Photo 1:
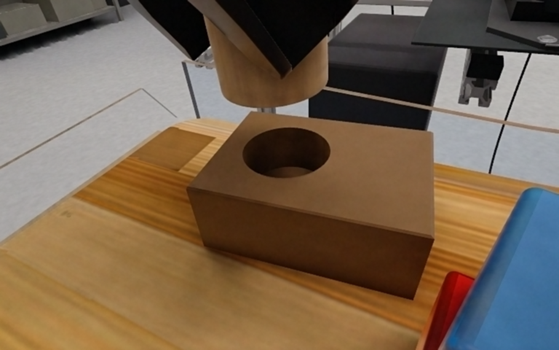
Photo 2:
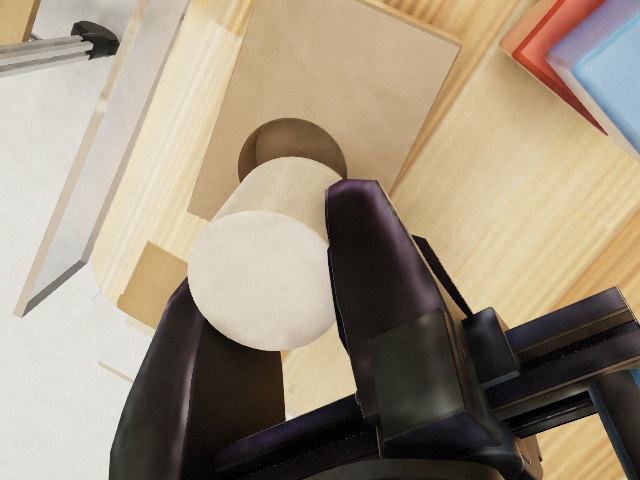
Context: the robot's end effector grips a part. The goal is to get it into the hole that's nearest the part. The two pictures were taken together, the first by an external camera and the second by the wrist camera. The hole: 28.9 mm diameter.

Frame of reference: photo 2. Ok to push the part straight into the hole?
Not yet. Tilt the part's back end 3 degrees toward the top of the picture, pivoting on its leading end. Shift the part 6.4 mm to the left and 2.2 mm toward the top of the picture. Then guide it straight in.
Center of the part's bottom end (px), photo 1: (274, 83)
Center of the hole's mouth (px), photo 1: (286, 150)
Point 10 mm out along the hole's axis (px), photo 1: (284, 123)
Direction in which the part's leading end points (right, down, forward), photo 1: [0.11, 0.77, 0.63]
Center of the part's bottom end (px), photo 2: (296, 218)
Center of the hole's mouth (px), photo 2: (291, 173)
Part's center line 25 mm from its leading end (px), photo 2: (270, 272)
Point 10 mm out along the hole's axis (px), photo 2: (283, 185)
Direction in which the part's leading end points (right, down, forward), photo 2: [0.15, -0.43, 0.89]
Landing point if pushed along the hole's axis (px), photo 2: (316, 182)
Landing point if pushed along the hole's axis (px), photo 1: (280, 162)
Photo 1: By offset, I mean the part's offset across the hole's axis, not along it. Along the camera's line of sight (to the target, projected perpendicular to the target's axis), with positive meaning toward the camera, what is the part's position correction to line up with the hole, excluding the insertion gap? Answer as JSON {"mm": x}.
{"mm": -6.5}
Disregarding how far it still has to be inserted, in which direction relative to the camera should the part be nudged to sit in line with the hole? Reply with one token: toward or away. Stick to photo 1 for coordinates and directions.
away
